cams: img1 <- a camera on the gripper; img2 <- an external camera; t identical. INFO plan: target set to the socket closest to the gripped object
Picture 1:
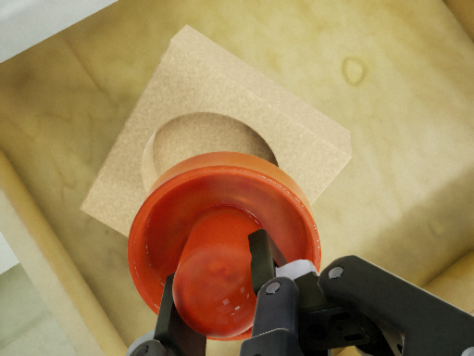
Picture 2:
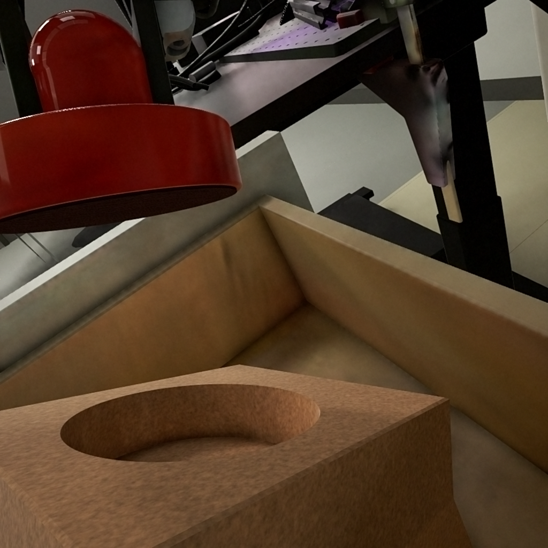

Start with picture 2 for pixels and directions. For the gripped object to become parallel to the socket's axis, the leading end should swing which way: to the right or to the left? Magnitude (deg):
11 degrees left
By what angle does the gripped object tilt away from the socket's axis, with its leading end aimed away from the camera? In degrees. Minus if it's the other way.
6
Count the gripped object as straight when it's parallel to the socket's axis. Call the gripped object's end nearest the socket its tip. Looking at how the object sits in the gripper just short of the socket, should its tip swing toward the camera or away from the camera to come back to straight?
Its tip should swing 6° toward the camera.
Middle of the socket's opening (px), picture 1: (209, 178)
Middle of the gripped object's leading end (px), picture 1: (226, 236)
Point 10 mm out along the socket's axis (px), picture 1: (205, 187)
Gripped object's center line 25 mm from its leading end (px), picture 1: (223, 265)
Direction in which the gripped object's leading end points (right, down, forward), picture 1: [0.02, -0.32, 0.95]
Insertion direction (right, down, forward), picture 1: [0.15, -0.48, 0.86]
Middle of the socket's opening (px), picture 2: (197, 411)
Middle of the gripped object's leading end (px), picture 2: (123, 212)
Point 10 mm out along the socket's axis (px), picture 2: (196, 379)
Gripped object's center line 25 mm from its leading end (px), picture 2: (104, 129)
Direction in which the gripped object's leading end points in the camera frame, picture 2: [0.19, 0.98, 0.11]
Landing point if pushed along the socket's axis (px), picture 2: (125, 416)
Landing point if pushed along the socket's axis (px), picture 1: (246, 168)
